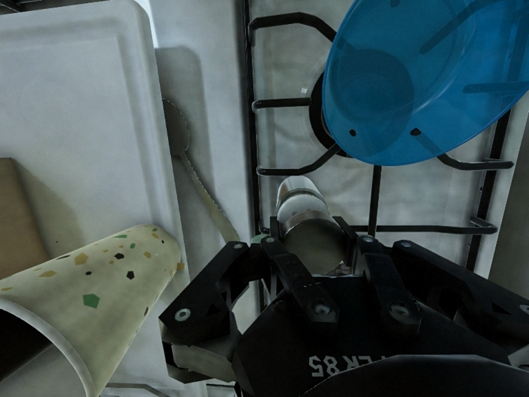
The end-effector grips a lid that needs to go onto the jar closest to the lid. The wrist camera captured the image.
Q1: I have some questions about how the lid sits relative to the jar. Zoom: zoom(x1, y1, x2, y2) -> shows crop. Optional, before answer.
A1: zoom(230, 160, 360, 290)
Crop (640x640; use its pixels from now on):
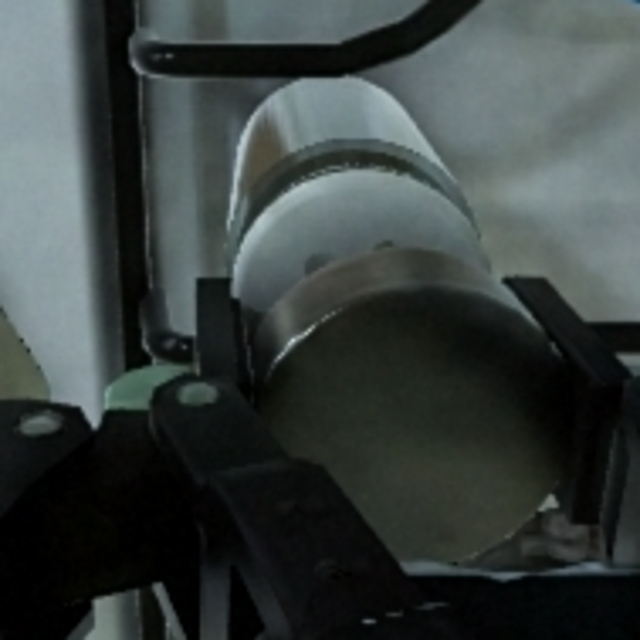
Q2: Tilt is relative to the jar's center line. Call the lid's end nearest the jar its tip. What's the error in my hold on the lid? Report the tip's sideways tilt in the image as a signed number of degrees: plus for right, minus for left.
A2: -5°
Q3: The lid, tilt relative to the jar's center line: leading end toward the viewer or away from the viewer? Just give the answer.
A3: toward
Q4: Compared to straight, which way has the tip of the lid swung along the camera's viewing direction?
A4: Toward the camera
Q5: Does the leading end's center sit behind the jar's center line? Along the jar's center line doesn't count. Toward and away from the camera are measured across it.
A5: yes
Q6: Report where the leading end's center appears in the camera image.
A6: (390, 385)
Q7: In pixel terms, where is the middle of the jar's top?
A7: (362, 306)
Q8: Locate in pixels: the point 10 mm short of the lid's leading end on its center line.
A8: (406, 421)
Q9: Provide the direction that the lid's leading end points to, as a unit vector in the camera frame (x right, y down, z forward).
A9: [-0.01, -0.32, 0.95]
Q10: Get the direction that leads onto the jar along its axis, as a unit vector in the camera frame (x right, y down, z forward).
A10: [0.10, -0.25, 0.96]
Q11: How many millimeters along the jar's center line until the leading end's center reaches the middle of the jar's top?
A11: 6.5 mm
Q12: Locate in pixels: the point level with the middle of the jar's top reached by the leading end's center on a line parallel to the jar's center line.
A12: (385, 366)
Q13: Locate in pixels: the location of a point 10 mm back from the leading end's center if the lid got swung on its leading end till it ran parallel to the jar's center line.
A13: (398, 417)
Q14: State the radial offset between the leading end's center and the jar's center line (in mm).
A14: 10.4 mm
